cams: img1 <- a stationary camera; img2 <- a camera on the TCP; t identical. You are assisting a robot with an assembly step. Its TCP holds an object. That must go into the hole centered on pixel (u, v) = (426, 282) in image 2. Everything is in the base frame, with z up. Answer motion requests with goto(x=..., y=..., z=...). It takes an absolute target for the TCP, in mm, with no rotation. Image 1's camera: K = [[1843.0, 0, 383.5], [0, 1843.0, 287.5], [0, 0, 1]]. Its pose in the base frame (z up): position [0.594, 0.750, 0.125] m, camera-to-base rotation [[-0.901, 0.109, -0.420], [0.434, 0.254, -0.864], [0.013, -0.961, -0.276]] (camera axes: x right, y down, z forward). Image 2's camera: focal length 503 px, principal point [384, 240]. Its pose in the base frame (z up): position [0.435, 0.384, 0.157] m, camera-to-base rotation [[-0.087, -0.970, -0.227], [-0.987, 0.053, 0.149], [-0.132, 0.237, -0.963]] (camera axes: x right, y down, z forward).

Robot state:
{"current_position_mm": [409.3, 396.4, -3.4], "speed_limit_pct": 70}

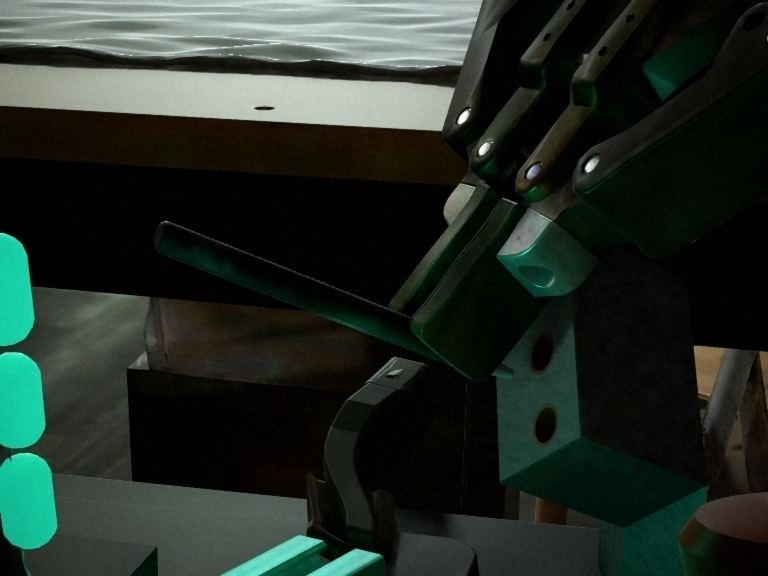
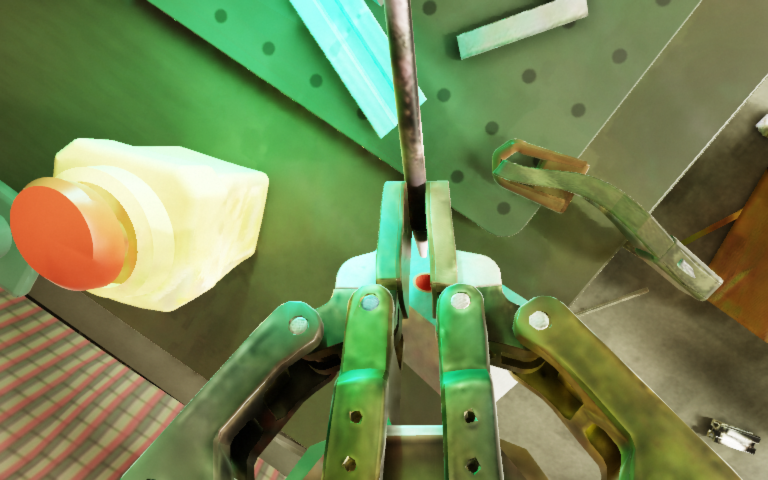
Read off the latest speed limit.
70%
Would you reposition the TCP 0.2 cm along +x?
goto(x=411.3, y=396.4, z=-3.4)
